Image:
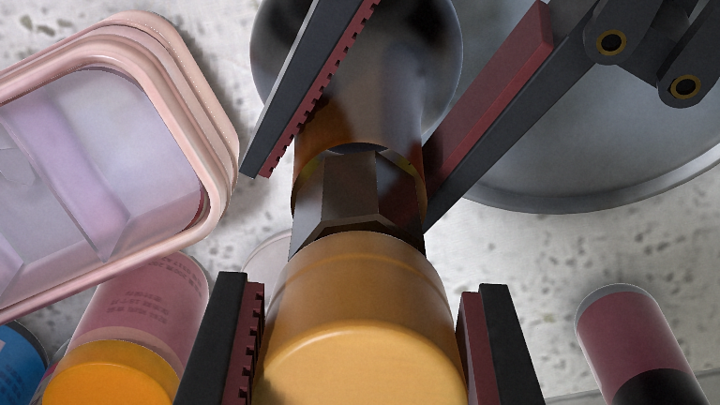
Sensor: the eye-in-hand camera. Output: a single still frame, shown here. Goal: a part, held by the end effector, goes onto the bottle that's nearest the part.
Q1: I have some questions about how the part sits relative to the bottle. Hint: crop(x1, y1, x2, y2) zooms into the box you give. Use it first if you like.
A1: crop(220, 115, 510, 405)
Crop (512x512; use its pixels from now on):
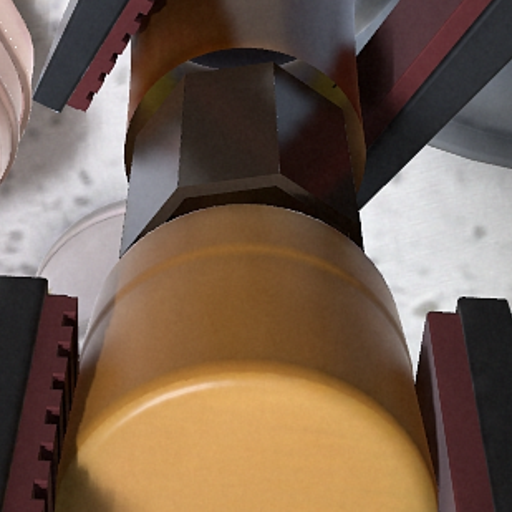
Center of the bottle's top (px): (246, 286)
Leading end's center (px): (244, 342)
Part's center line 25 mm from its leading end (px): (245, 487)
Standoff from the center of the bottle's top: 6.9 mm
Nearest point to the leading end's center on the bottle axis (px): (247, 322)
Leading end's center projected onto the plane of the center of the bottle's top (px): (244, 305)
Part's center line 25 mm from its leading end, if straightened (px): (246, 504)
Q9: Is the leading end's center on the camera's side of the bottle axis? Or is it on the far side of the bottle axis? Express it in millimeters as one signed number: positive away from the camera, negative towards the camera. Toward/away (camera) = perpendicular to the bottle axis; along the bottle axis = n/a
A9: 2.5
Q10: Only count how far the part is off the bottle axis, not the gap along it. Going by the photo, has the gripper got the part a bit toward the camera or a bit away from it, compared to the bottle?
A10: A bit away from the camera, 2.5 mm.
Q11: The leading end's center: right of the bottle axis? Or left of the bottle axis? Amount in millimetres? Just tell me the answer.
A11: Left, 0.2 mm
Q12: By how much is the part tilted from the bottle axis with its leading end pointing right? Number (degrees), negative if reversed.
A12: 0
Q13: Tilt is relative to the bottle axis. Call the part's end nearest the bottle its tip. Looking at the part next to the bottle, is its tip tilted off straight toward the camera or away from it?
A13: Its tip is tilted off away from the camera.
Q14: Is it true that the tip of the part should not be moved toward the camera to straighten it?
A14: No
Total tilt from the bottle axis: 4°
